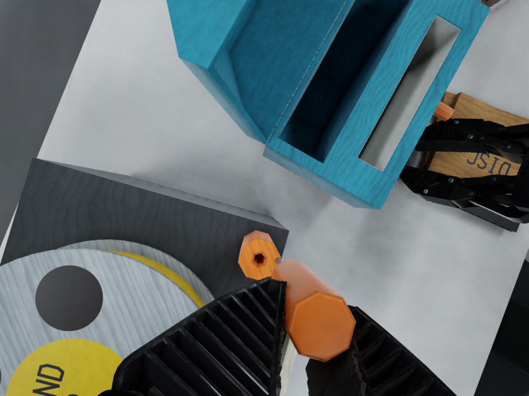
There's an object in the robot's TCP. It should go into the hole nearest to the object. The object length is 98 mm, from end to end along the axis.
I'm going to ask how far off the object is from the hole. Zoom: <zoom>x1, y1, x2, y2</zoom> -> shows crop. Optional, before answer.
<zoom>210, 200, 310, 300</zoom>
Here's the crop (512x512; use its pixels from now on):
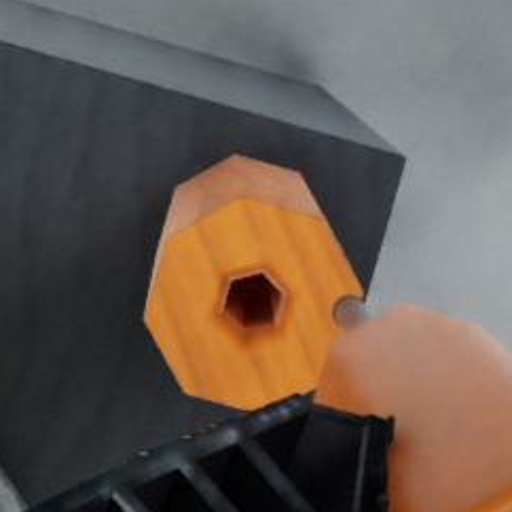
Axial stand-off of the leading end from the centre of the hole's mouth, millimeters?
Hard to tell when looking along the axis: probably 5 to 23 mm. A side view would help.
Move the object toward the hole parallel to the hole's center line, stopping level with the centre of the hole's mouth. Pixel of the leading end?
(341, 294)
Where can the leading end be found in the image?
(347, 309)
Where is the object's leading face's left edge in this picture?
(330, 310)
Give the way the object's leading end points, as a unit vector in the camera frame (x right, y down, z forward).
[-0.05, 0.06, 1.00]
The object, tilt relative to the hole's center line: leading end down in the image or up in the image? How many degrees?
3° down
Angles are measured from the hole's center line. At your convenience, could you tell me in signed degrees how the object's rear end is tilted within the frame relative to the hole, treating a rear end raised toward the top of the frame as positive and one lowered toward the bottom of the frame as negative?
+3°
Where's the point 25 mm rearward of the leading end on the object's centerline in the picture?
(375, 351)
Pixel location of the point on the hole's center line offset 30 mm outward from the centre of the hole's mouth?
(263, 372)
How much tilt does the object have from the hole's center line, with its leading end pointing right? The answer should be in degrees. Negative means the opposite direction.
0
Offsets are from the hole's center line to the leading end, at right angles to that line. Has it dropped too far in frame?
No
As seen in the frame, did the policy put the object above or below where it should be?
Above
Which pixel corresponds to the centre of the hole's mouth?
(254, 305)
